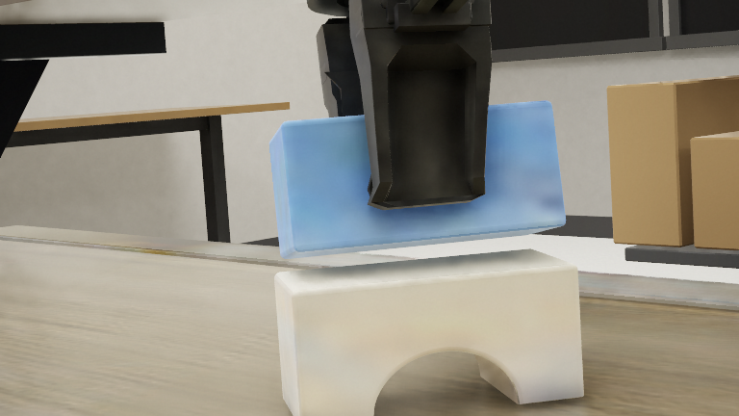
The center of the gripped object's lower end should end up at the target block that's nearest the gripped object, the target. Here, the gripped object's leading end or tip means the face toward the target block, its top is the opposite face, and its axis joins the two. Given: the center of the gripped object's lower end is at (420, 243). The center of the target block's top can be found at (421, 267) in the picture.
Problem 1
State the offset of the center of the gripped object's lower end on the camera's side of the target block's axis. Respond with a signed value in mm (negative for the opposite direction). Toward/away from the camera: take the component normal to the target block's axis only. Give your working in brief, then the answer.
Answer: Leading end at (420, 243), target block at (421, 267)
Gap along the axis ≈ 4.4 mm
Pushed straight on, it lands at (421, 262)
Its miss has a component of 5.1 px away from the camera
Scale that way ≈ 0.66 px/mm
Offset = 5.1 / 0.66 = 7.7 mm
Final answer: -7.7
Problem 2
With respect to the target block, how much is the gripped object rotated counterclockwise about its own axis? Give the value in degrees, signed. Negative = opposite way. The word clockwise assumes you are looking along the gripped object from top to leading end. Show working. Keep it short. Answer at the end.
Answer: Across its leading end, its midline runs from (286, 256) to (548, 230)
Matched to the target block, that would run from (287, 256) to (548, 230)
So it's rolled about 0°
Final answer: 0
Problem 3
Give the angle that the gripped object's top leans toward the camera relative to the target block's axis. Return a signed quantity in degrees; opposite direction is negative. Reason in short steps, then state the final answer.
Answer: If it were straight, the gripped object would be seen about 83° from end-on
It's seen about 93° from end-on
Its top leans 93 - 83 = 10° away from the camera, so its leading end points toward the camera
Final answer: -10
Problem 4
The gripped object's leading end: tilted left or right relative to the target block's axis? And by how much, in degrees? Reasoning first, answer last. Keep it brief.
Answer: Leading end at (420, 243)
10 mm back along its center line: (415, 199)
If it were straight, that would be at (417, 199)
The difference has a component of 2.2 px left
At about 4.45 px/mm, that's 2.2 / 4.45 = 0.5 mm
Its top leans asin(0.5 / 10) = 3° that way, so its leading end points right
Final answer: Right, 3 degrees
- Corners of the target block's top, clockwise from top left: (273, 271), (534, 247), (579, 263), (291, 291)
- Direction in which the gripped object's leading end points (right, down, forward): [0.11, 0.99, -0.08]
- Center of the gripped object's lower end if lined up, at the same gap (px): (420, 247)
